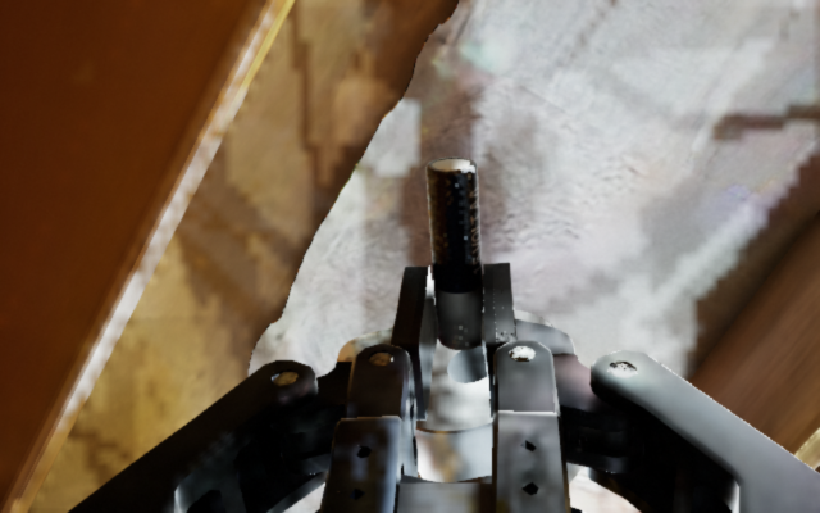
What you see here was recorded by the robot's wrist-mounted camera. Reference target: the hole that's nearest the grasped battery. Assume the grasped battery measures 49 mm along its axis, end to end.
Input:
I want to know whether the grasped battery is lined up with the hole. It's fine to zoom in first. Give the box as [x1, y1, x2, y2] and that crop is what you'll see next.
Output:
[250, 140, 590, 480]
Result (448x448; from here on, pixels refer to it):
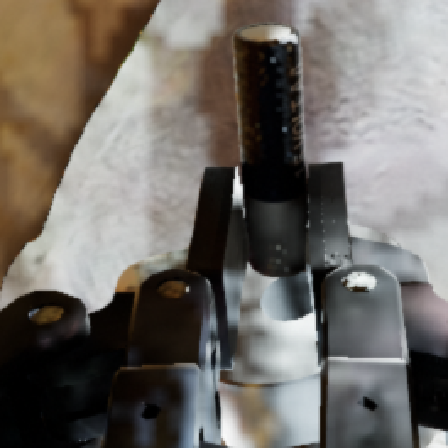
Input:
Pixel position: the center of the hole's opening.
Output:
(293, 295)
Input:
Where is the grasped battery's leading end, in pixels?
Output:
(279, 266)
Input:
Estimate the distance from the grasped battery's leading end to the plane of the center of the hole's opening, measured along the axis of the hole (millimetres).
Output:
8 mm
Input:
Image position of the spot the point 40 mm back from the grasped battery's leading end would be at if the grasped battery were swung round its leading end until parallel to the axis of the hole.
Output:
(214, 97)
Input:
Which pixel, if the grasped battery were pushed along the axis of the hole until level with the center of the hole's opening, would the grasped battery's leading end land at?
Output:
(290, 296)
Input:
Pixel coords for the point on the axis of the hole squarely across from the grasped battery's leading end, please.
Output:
(281, 266)
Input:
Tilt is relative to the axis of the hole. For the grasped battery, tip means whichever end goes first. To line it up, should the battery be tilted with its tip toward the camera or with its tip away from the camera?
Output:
Tilt it 3° with its tip away from the camera.
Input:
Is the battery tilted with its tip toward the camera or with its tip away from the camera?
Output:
It's tilted 3° with its tip toward the camera.
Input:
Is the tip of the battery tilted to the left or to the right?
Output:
The tip is tilted to the left.
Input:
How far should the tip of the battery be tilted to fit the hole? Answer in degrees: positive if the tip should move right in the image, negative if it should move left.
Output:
+15°
